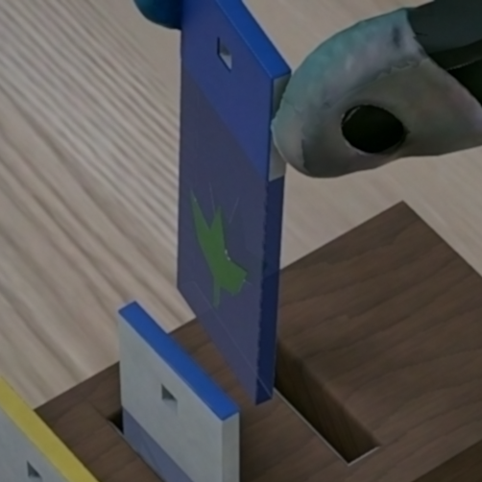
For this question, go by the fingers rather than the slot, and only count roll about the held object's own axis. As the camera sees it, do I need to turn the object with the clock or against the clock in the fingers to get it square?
against
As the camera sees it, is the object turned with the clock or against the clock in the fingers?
with
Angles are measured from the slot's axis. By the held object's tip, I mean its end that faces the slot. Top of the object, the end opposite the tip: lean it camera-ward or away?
Away
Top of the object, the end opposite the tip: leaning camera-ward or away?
Camera-ward
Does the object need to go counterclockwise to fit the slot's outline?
Yes
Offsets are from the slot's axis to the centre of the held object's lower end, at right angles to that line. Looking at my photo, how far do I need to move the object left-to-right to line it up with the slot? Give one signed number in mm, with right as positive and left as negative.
+13 mm
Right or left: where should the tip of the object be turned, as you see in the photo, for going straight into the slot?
right
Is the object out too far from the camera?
Yes
